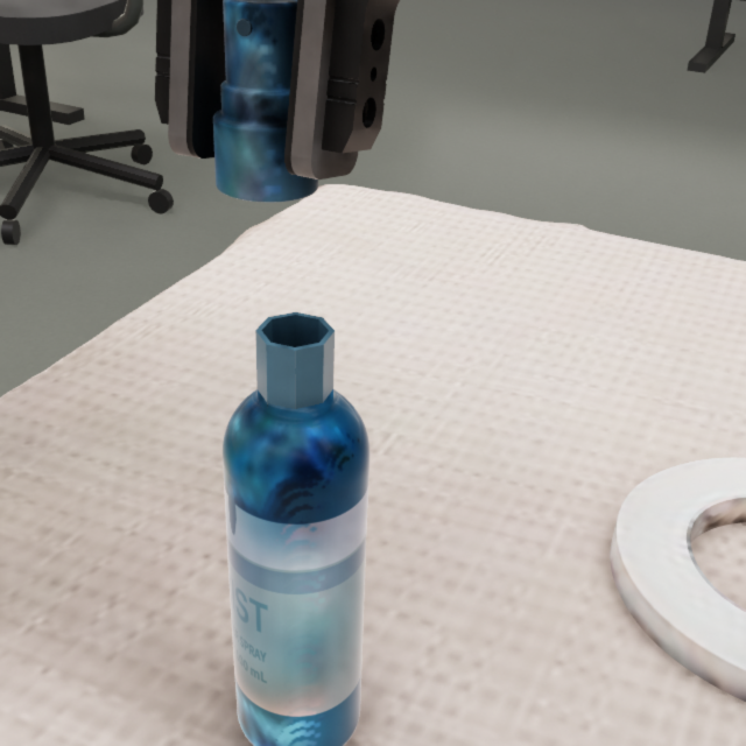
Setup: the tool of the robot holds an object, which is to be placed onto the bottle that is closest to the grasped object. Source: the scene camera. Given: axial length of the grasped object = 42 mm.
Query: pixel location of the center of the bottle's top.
[295, 329]
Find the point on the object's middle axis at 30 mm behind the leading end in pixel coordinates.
[266, 55]
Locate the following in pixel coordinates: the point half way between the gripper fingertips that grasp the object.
[264, 131]
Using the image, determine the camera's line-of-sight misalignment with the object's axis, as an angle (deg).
73°
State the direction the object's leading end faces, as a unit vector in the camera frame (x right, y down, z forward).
[-0.04, 0.89, 0.46]
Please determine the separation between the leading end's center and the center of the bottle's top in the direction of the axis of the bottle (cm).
3.26 cm
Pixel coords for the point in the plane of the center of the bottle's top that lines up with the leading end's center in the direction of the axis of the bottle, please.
[270, 312]
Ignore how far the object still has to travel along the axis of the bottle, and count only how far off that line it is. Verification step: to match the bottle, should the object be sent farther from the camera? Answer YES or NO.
NO
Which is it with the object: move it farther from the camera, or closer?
Move it closer to the camera, 9.4 mm.
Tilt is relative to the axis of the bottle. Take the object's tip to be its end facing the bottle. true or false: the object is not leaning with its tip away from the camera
true
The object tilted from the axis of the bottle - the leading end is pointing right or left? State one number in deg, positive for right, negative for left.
-1
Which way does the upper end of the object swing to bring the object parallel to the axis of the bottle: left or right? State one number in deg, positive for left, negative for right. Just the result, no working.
+1
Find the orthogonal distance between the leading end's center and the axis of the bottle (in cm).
1.12 cm
